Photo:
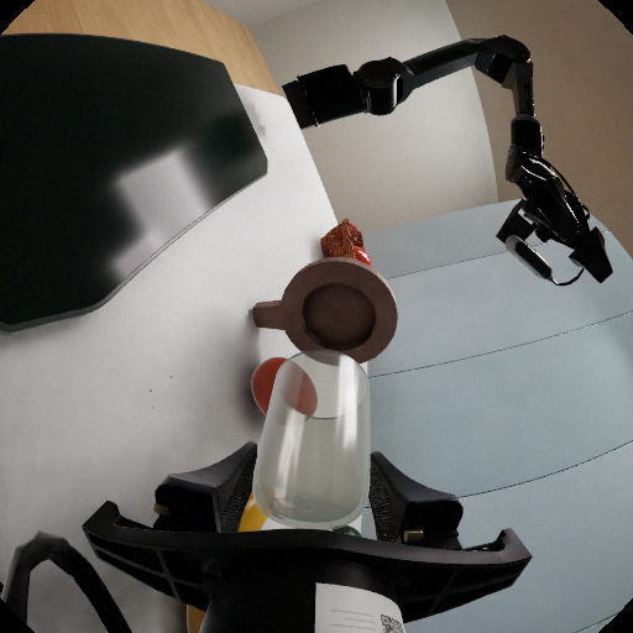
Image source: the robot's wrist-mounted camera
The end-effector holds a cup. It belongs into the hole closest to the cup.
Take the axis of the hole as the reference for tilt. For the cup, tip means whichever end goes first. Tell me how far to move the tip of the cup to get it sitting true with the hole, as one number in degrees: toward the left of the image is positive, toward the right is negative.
-6°
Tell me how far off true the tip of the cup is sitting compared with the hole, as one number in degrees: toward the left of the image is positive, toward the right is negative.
6°
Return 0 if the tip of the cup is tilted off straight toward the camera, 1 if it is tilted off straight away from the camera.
1
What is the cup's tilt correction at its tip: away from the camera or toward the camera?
The tip needs 2° toward the camera.
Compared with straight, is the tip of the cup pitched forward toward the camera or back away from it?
The tip is pitched back away from the camera.
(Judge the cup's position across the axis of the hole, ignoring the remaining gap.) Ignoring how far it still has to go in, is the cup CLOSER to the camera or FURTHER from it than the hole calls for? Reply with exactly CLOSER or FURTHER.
FURTHER
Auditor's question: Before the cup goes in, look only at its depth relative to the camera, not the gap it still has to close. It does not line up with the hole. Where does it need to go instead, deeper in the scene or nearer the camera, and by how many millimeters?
Nearer the camera, 15 mm
